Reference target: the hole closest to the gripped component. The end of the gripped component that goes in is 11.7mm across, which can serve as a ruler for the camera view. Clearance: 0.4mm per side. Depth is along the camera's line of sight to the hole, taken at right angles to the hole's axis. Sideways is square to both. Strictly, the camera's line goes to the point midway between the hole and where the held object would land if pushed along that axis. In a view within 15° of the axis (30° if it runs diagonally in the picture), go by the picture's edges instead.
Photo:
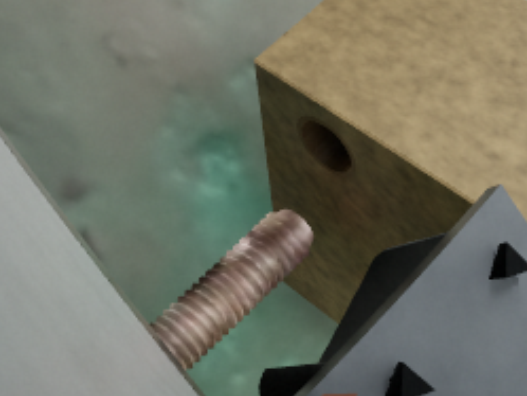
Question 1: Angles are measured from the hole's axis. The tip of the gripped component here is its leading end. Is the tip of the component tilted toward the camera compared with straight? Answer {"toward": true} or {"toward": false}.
{"toward": false}
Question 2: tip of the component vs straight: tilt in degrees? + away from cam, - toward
+3°
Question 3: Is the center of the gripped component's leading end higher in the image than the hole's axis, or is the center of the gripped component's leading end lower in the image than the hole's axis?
Lower
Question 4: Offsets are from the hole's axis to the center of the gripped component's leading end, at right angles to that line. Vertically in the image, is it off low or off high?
Low
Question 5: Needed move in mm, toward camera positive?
16.2 mm
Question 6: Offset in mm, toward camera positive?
-16.2 mm
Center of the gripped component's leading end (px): (296, 226)
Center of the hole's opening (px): (326, 146)
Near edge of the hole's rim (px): (336, 135)
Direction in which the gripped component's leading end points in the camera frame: [0.70, -0.57, 0.43]
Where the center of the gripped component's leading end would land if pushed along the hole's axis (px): (326, 197)
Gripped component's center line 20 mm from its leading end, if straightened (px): (227, 292)
